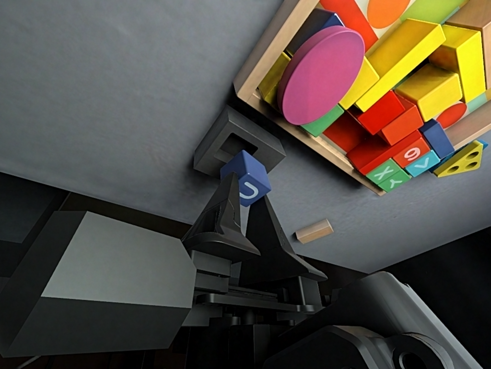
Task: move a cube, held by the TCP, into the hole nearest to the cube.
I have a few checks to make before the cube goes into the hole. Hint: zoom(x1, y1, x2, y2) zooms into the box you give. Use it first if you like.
zoom(190, 90, 300, 200)
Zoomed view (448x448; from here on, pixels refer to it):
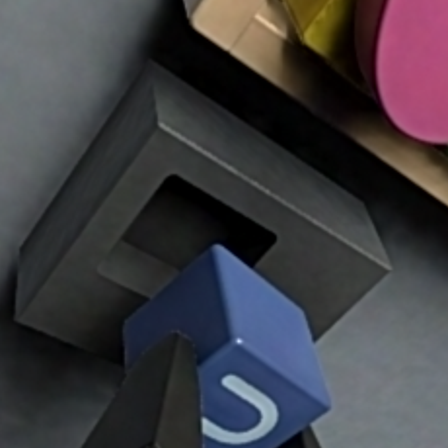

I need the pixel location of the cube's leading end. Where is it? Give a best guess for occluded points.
(213, 317)

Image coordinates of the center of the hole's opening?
(187, 254)

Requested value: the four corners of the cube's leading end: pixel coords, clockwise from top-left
(118, 323), (216, 238), (306, 311), (212, 383)

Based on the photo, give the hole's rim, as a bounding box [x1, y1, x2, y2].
[94, 171, 280, 323]

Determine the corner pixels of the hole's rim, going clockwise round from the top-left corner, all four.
(170, 171), (280, 236), (201, 323), (94, 271)

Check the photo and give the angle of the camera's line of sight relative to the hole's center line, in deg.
37°

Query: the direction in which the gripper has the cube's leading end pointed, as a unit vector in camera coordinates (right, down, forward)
[-0.14, -0.71, 0.69]

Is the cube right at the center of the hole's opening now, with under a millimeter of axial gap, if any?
no

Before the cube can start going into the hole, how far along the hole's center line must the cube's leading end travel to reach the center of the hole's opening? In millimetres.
13.2 mm

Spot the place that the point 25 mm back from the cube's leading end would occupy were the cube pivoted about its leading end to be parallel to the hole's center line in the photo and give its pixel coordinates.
(229, 401)

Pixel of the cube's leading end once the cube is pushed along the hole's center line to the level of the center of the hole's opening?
(206, 279)

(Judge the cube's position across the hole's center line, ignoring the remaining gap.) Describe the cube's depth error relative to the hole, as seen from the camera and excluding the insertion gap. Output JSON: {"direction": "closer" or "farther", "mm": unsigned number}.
{"direction": "farther", "mm": 8.0}

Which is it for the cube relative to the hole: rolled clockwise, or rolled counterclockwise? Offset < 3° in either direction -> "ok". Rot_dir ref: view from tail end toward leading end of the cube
clockwise

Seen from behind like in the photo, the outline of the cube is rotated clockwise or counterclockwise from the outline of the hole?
clockwise

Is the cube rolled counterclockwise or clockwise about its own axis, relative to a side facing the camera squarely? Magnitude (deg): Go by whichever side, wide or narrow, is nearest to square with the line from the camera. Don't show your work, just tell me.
counterclockwise, 35°

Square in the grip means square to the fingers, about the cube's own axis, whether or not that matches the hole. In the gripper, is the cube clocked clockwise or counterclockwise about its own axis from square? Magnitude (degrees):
clockwise, 1°
